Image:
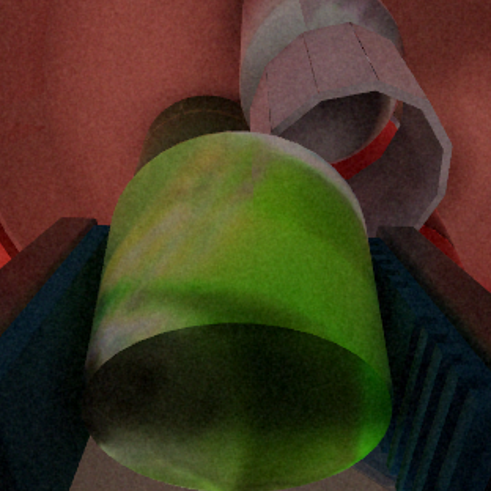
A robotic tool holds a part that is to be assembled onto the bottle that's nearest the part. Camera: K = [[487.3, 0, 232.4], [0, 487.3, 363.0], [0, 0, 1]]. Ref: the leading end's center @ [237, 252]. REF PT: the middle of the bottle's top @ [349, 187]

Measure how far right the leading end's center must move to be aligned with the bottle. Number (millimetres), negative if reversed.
20.0

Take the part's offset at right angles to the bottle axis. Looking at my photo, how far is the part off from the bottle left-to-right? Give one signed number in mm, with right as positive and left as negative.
-20.0 mm

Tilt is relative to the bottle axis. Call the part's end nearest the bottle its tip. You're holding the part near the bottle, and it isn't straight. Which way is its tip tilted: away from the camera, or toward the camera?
toward

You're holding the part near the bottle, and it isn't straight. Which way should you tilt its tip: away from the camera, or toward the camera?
away

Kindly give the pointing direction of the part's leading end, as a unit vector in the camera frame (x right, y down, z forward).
[0.01, -0.77, 0.64]

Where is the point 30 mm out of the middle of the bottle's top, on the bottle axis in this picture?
[380, 300]

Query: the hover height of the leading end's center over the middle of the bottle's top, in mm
14.5

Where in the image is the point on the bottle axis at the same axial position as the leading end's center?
[362, 235]

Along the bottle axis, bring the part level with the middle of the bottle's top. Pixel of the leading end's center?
[238, 205]
